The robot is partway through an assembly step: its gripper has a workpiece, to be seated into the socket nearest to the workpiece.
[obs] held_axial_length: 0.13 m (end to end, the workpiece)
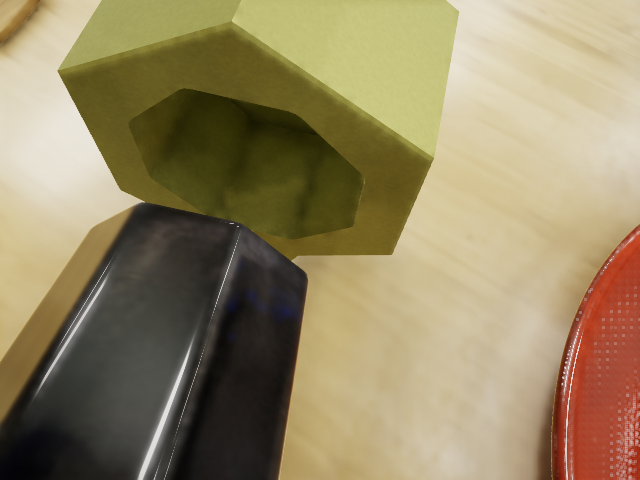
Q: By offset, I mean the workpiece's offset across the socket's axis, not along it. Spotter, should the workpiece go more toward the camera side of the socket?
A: Yes
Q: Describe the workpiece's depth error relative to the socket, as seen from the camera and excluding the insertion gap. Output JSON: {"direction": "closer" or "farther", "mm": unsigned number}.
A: {"direction": "farther", "mm": 5.4}
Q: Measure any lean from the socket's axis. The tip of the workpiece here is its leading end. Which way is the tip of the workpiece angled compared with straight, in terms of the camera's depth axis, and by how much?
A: Away from the camera, 6.8°
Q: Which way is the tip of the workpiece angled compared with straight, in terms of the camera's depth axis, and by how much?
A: Away from the camera, 6.8°
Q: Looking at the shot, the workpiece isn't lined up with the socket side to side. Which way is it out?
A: Left
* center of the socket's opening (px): (248, 178)
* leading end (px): (204, 270)
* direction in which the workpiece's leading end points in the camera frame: [0.20, -0.81, 0.55]
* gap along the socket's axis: 0.0250 m
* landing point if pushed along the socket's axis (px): (236, 185)
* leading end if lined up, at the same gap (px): (216, 266)
